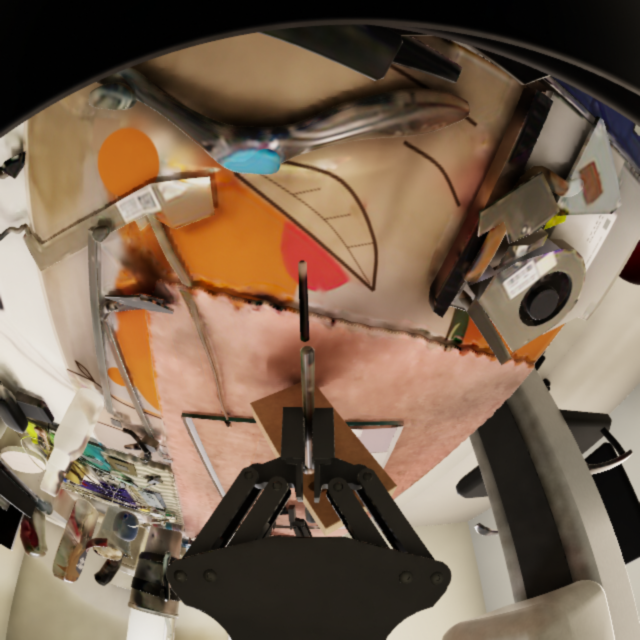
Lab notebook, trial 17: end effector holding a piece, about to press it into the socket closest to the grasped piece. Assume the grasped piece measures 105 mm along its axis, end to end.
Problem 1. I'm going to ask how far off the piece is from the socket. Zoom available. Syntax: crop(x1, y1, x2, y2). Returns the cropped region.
crop(250, 420, 360, 530)
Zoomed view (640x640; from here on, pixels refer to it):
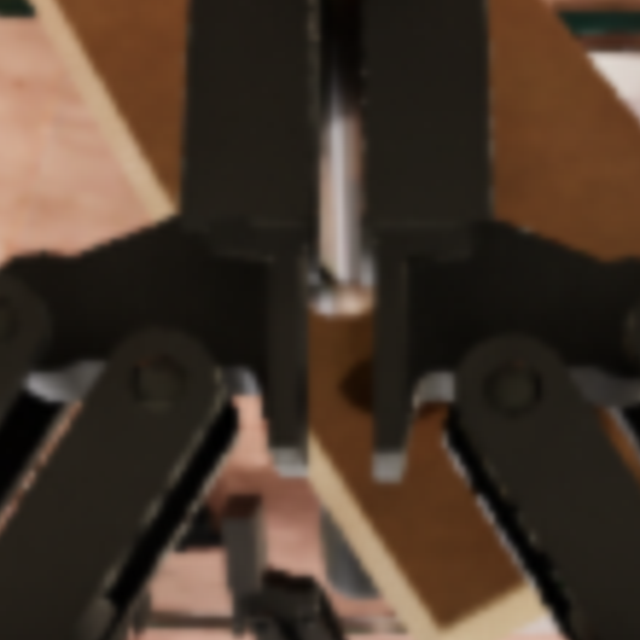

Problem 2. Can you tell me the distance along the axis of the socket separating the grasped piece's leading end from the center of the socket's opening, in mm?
27 mm

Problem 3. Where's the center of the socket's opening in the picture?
[399, 361]

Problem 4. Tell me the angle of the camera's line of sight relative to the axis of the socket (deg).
24 degrees

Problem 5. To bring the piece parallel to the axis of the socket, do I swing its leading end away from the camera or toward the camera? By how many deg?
away, 2 degrees

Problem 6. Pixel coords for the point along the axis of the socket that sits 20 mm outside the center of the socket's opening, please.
[400, 272]

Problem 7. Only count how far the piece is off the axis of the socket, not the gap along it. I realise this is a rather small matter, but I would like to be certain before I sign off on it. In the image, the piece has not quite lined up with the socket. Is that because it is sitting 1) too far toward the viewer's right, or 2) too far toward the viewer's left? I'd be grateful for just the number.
2

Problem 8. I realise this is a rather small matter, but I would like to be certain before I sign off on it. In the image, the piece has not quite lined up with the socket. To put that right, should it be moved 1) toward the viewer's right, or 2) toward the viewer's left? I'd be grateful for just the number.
1

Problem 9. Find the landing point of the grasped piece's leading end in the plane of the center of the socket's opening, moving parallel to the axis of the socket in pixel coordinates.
[348, 398]

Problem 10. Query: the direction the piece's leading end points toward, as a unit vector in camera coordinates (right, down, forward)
[-0.01, 0.81, 0.59]

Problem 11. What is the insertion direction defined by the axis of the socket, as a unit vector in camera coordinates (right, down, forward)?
[-0.01, 0.79, 0.61]

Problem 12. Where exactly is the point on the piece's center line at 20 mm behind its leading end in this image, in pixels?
[337, 151]

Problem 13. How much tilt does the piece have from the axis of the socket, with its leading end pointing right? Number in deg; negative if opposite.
0

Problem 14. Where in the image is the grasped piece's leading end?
[342, 274]

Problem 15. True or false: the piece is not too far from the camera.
True

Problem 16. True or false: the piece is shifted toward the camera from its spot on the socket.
True
